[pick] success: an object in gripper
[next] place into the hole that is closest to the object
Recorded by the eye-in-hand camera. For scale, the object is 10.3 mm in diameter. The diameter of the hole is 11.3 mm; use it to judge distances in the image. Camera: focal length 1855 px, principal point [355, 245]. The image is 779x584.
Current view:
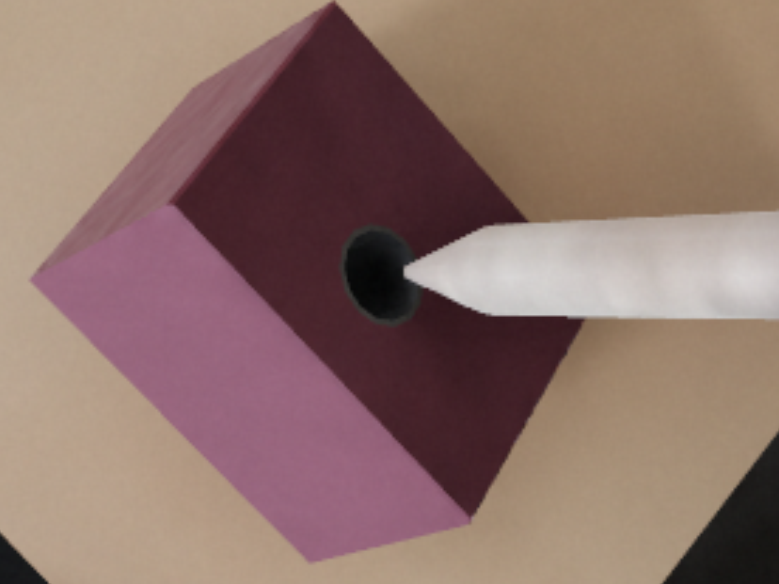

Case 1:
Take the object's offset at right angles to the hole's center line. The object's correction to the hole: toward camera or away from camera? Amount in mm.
Toward camera, 3.0 mm.
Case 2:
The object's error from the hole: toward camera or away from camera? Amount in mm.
Away from camera, 3.0 mm.
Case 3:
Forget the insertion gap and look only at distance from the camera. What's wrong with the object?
Too far from the camera.
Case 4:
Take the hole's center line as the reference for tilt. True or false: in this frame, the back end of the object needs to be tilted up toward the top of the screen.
True
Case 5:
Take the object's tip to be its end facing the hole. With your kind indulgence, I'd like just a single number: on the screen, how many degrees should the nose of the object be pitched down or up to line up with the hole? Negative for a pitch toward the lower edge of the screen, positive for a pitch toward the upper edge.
-12°
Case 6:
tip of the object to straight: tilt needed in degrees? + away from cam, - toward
-9°
